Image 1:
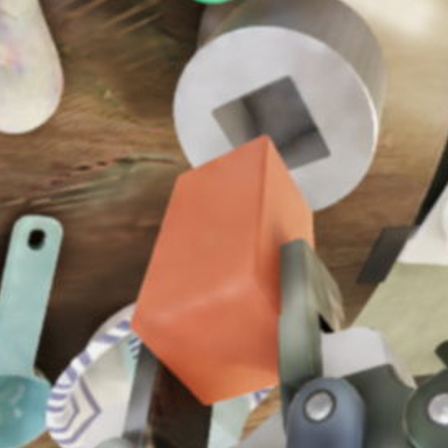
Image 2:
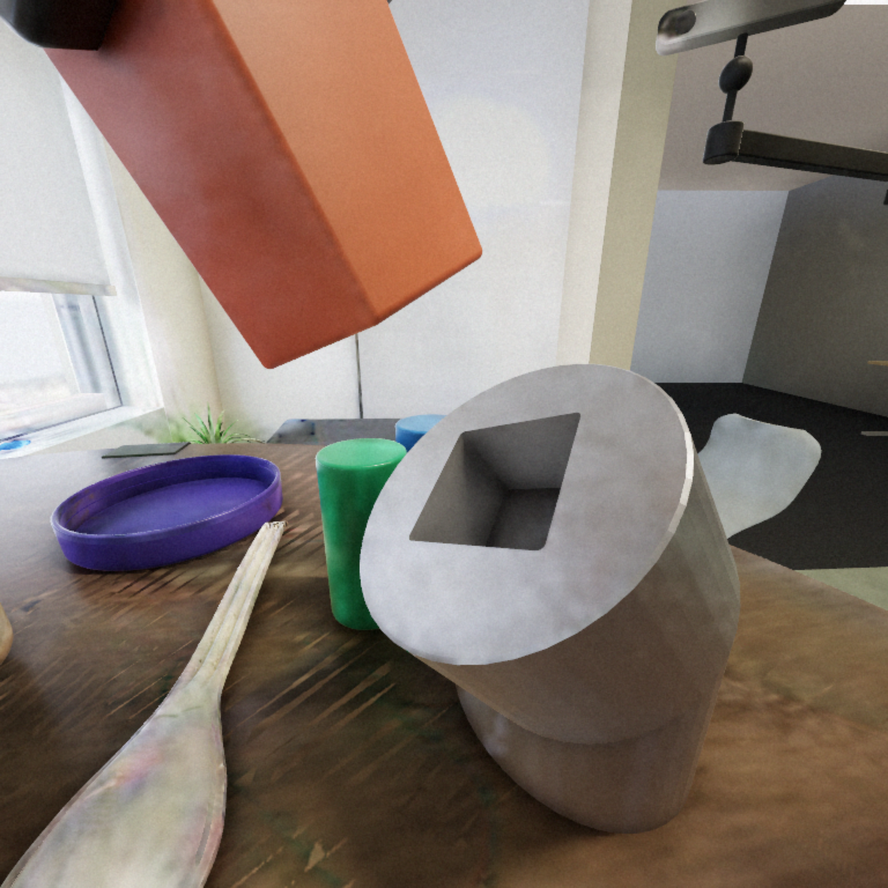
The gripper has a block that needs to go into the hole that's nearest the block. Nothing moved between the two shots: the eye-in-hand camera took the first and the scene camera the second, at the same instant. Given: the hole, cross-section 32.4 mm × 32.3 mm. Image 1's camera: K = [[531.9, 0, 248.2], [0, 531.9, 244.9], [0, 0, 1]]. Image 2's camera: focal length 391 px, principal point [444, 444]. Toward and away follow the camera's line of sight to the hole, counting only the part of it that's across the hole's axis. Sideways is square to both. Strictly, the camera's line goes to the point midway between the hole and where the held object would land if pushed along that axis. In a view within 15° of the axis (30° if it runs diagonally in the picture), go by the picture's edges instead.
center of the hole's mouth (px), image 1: [270, 133]
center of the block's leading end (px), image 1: [246, 194]
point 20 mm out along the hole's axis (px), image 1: [256, 163]
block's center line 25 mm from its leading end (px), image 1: [239, 247]
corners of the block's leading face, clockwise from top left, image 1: [176, 174], [267, 131], [313, 213], [228, 247]
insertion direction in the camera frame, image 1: [0.26, -0.65, 0.72]
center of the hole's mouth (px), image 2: [492, 477]
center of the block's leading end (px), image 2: [375, 314]
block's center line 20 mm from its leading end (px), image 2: [305, 183]
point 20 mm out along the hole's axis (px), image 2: [439, 409]
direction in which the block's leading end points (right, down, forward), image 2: [0.43, 0.81, 0.41]
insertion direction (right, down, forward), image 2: [0.55, 0.67, 0.50]
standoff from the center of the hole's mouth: 0.040 m
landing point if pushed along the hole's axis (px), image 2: [493, 467]
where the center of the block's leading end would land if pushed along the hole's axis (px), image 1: [276, 127]
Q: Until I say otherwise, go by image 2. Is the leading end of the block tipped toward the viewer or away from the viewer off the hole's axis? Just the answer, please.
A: toward
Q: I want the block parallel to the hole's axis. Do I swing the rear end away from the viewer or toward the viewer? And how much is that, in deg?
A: 6 deg toward
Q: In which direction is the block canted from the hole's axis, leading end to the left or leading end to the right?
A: left
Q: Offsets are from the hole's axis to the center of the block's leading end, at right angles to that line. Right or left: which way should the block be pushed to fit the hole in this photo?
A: It should be pushed to the left.
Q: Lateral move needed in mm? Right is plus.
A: -1 mm
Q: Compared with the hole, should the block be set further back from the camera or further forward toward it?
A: Further forward
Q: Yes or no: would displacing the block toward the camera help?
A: Yes
